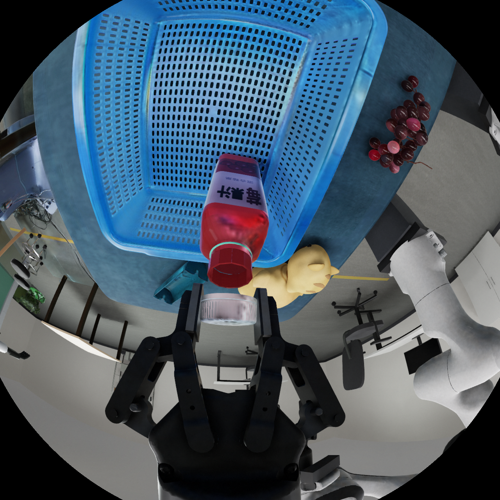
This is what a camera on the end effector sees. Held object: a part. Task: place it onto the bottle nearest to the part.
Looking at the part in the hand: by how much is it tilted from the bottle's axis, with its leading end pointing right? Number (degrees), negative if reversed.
0.4
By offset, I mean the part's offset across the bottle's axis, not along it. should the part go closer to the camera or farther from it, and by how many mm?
closer to the camera, 4.1 mm
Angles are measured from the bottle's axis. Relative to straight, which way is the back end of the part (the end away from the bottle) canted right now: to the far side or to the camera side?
Far side
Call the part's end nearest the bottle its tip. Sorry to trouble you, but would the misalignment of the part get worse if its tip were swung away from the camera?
No
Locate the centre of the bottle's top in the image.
[229, 276]
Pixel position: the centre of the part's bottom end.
[228, 300]
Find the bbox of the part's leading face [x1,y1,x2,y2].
[200, 293, 256, 305]
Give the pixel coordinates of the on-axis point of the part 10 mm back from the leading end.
[228, 313]
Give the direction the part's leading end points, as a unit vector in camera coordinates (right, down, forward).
[0.01, -0.89, 0.46]
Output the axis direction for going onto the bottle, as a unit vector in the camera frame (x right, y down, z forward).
[-0.03, -0.73, 0.68]
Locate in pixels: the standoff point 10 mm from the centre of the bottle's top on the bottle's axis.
[229, 287]
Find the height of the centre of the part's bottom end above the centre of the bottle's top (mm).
17.7
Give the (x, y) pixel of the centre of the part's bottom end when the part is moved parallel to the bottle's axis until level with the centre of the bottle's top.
[229, 279]
